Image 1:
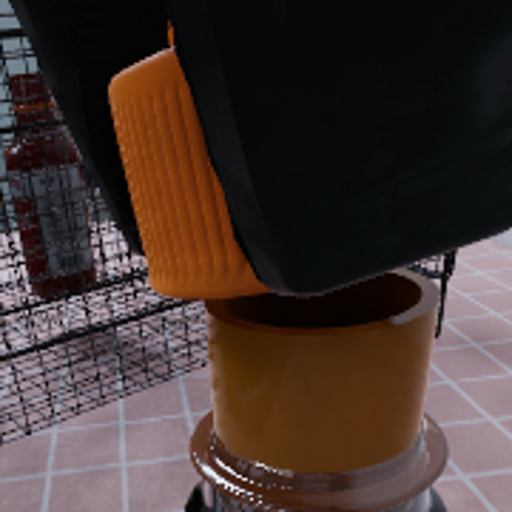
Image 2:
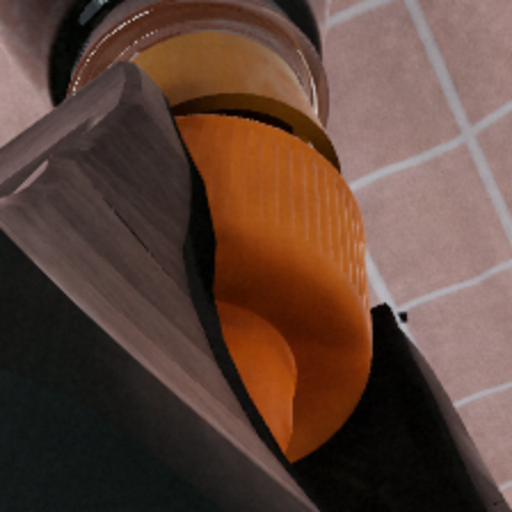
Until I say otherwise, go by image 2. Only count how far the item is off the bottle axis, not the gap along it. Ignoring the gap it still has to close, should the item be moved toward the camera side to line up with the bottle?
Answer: Yes

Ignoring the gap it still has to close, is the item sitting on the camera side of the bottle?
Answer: No

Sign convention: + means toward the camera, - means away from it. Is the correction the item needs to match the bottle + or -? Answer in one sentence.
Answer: The correction is +.

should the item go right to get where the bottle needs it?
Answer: yes

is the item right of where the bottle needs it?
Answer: no

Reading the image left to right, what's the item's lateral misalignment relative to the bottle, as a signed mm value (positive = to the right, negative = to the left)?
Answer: -2.5 mm

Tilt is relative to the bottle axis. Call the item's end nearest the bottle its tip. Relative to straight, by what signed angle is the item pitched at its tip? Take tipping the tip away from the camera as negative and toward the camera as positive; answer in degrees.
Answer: -3.5°

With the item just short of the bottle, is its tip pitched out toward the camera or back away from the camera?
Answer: Back away from the camera

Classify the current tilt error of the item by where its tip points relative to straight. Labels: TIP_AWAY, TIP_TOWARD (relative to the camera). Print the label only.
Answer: TIP_AWAY

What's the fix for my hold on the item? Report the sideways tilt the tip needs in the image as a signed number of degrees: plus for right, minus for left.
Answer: -9.7°

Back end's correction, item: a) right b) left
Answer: a
